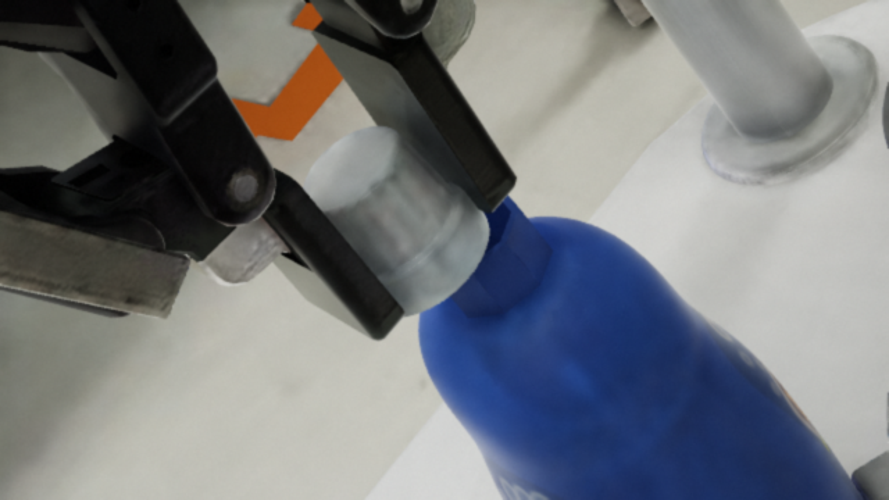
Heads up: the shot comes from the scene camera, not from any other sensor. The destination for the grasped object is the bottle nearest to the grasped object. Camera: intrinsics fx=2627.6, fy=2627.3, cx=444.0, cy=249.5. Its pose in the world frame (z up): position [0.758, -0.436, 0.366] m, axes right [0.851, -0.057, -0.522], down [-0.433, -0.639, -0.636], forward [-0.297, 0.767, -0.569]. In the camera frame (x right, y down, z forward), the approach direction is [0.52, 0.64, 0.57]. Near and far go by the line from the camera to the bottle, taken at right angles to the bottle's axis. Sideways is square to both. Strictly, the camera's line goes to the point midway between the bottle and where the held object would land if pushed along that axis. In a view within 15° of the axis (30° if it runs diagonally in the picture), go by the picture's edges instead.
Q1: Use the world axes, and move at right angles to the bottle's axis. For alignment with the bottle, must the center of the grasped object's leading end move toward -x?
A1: no
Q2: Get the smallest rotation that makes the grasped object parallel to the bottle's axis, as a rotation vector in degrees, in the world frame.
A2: [0, 0, 0]
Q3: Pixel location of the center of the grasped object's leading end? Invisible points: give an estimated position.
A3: (426, 261)
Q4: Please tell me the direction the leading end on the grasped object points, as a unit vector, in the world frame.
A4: [0.00, 0.00, -1.00]
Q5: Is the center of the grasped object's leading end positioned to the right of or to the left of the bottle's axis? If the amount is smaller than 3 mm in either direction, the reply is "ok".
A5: left
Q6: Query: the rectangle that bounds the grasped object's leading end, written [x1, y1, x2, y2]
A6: [363, 205, 490, 320]
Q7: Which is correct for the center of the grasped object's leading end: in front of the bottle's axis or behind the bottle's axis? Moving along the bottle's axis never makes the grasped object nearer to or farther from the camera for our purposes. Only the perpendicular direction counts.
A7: in front
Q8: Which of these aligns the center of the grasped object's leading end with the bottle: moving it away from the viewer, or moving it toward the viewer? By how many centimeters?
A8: away, 0.61 cm
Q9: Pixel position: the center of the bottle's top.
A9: (468, 232)
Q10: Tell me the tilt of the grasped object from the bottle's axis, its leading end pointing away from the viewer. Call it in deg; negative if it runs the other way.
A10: -0.2
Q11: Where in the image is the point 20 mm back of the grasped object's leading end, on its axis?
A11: (360, 182)
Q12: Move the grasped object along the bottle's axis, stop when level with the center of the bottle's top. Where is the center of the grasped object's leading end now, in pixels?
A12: (442, 281)
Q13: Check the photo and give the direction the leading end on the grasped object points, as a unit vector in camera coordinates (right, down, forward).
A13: [0.52, 0.64, 0.57]
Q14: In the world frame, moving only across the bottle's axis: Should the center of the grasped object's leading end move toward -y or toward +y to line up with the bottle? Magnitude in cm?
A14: +y, 0.88 cm
